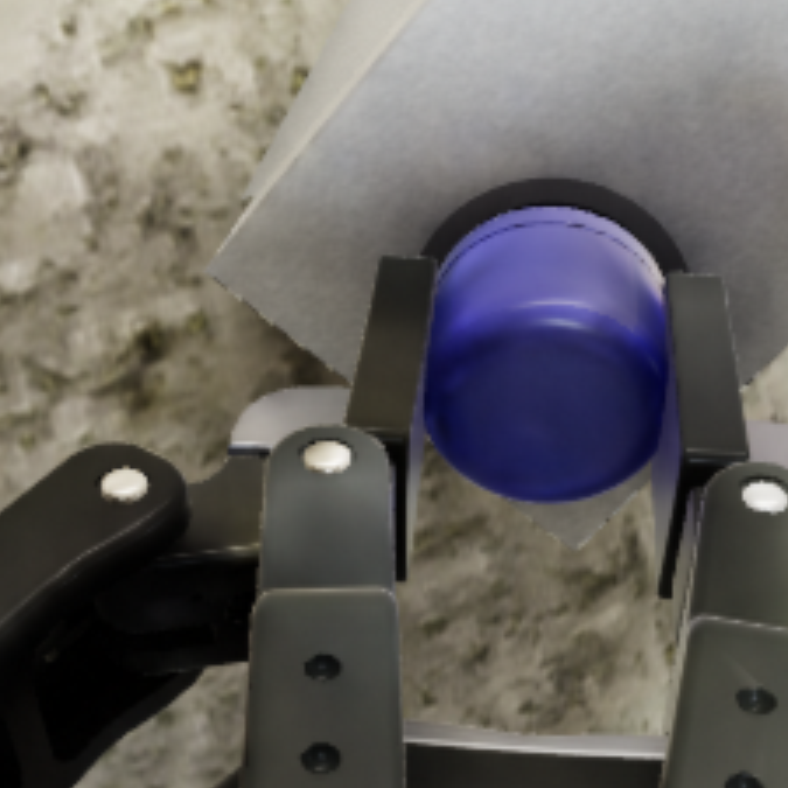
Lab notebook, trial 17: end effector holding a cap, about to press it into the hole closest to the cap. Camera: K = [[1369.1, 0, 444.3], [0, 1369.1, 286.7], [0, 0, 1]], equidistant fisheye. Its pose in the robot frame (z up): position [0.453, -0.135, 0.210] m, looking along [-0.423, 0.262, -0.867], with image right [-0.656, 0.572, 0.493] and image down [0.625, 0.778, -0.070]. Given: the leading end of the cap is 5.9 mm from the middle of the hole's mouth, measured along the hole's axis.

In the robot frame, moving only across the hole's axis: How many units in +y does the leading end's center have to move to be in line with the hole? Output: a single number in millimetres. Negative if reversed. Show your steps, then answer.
Move right ≈ 0.2 mm, along [-0.60, 0.57, 0.56]
Move away from the camera ≈ 3.3 mm, along [0.42, 0.82, -0.39]
y: 0.2 × 0.57 + 3.3 × 0.82 = 2.8 mm
Final answer: 2.8
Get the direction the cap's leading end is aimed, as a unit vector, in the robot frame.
[-0.74, -0.14, -0.66]
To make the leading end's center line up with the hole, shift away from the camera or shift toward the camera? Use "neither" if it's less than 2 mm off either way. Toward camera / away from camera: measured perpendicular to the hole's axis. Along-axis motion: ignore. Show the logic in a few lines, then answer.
Leading end at (549, 310), hole at (550, 315)
Gap along the axis ≈ 5.9 mm
Pushed straight in, it lands at (550, 293)
Its miss has a component of 22.8 px toward the camera
Scale that way ≈ 6.88 px/mm
Offset = 22.8 / 6.88 = 3.3 mm
Final answer: away
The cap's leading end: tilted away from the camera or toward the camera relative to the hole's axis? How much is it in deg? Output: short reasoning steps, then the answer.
Leading end at (549, 310)
20 mm back along its center line: (546, 401)
If it were straight, that would be at (548, 376)
The difference has a component of 25.6 px away from the camera
At about 7.67 px/mm, that's 25.6 / 7.67 = 3.3 mm
Its tail end leans asin(3.3 / 20) = 9° that way, so its leading end points toward the camera
Final answer: toward, 9°
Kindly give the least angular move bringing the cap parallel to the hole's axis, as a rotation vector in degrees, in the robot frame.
[6, -6, -5]
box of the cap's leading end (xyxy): [432, 205, 668, 405]
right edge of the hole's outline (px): (670, 318)
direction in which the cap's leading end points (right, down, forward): [0.08, -0.52, 0.85]
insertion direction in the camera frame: [0.08, -0.37, 0.92]
